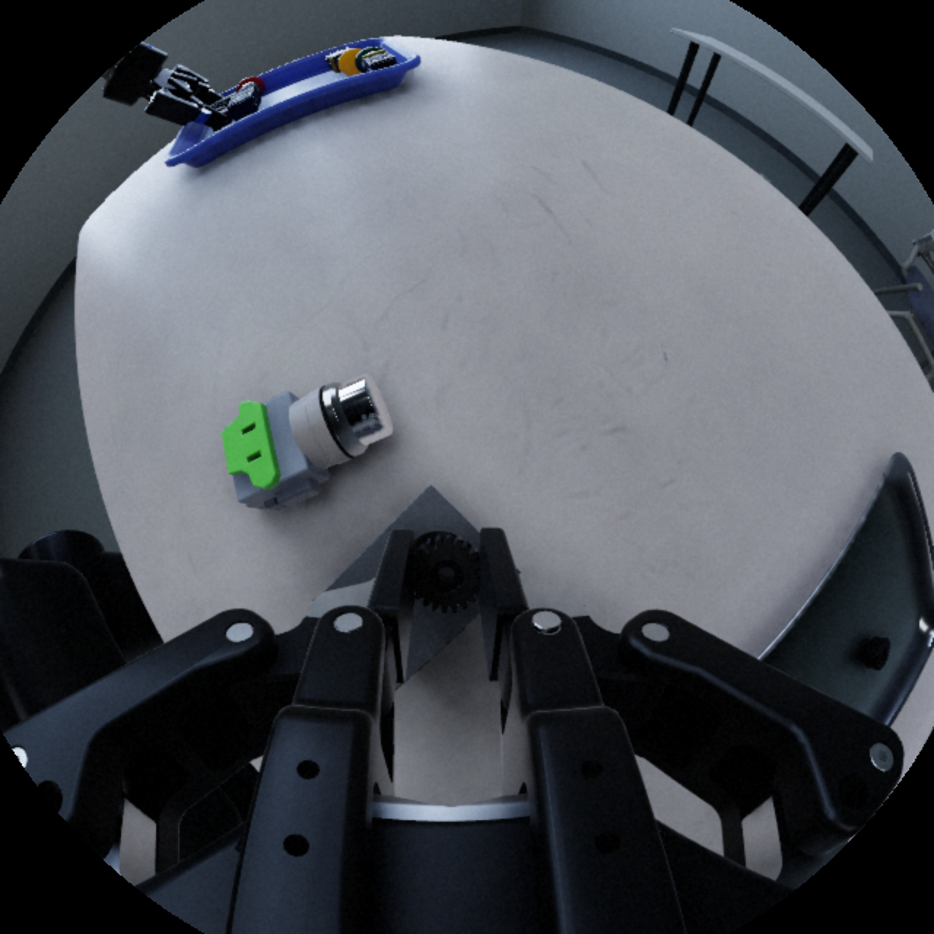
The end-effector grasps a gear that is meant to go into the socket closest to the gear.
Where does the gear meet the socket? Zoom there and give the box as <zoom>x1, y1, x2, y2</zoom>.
<zoom>400, 490, 560, 650</zoom>
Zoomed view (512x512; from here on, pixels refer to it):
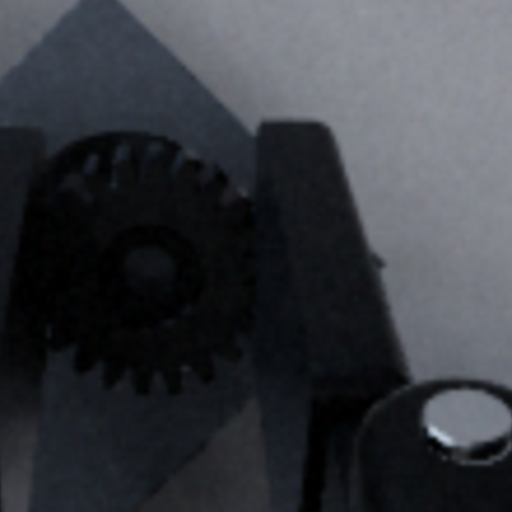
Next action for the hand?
Swing the gear's rear end 5 degrees left and 6 degrees up in the image, pivoting on its leading end. Shift the gear 0.003 m left. Then slide it straight in.
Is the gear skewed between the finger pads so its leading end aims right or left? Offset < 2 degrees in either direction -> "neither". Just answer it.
neither
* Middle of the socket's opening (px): [124, 246]
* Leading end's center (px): [149, 254]
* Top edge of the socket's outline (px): [124, 130]
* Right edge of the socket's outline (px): [240, 247]
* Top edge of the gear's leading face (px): [149, 141]
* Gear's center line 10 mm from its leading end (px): [149, 273]
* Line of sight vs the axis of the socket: 7 degrees
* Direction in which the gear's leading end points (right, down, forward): [-0.05, 0.11, 0.99]
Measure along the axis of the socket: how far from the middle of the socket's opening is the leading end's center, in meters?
Can't tell exactly when looking along the axis: about 0.000 to 0.010 m. A look from the side would help.
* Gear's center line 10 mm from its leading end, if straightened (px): [139, 262]
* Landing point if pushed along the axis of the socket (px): [153, 250]
